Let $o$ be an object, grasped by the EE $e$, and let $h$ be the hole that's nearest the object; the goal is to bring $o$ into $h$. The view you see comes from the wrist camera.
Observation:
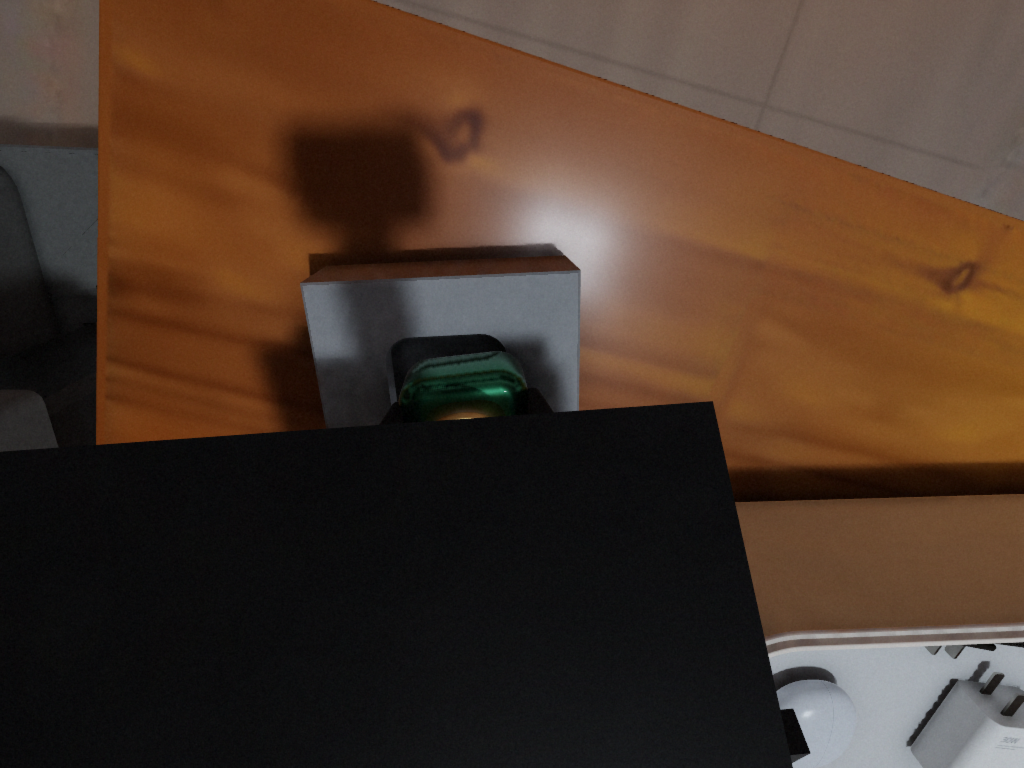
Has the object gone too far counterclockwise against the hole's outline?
Yes

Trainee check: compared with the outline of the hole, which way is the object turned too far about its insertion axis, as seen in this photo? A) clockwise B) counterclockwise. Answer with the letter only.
B

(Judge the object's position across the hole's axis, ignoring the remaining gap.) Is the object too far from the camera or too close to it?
Too far from the camera, by 4 mm.

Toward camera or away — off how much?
4 mm away from the camera.

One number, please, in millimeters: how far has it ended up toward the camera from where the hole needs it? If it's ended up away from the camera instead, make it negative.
-4 mm

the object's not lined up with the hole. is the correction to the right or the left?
to the left
